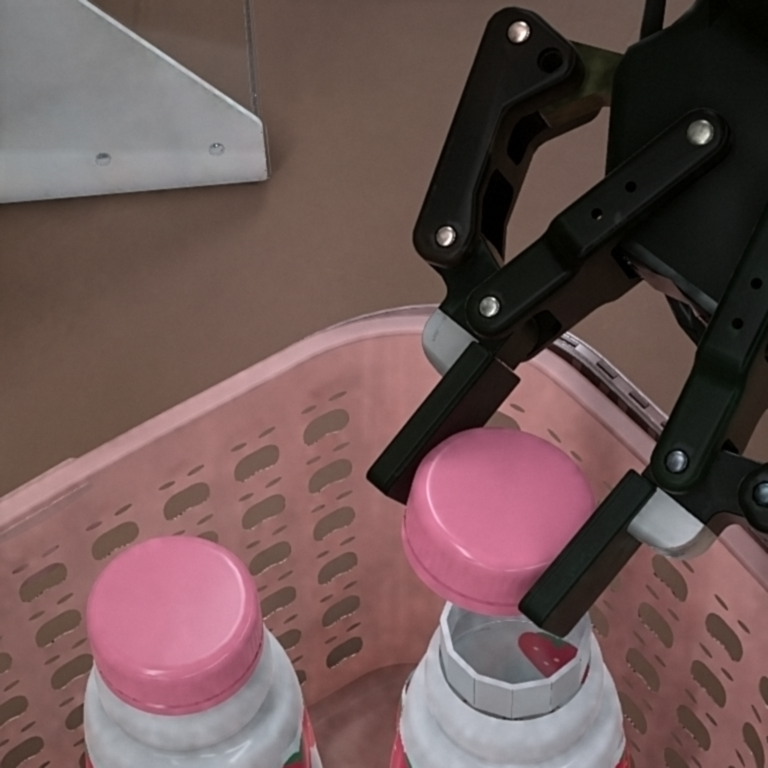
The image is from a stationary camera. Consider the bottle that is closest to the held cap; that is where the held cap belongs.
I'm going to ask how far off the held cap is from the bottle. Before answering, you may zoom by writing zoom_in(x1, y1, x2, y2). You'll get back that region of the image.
zoom_in(280, 378, 670, 768)
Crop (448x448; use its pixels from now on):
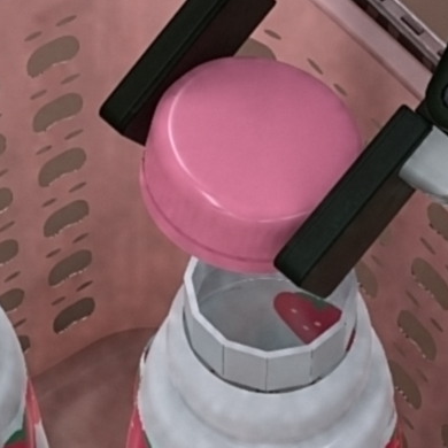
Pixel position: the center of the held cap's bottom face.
(244,186)
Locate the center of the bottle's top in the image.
(271,281)
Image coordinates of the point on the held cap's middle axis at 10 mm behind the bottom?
(254,153)
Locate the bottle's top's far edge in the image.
(273,207)
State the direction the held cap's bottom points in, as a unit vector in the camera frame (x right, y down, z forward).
[-0.14, 0.65, 0.74]
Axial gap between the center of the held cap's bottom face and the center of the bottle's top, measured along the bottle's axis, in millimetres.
32 mm
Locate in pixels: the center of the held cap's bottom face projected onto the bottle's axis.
(275,194)
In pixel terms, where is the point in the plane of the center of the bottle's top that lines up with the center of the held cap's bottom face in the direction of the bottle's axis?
(242,273)
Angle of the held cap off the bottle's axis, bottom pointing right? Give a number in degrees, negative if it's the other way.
-9
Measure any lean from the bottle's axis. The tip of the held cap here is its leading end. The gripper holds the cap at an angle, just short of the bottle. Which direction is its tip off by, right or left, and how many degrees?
Left, 9 degrees
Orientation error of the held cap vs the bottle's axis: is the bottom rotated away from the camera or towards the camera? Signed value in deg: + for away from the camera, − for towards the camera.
-5
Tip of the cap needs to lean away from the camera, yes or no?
Yes
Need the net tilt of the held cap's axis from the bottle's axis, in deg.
11
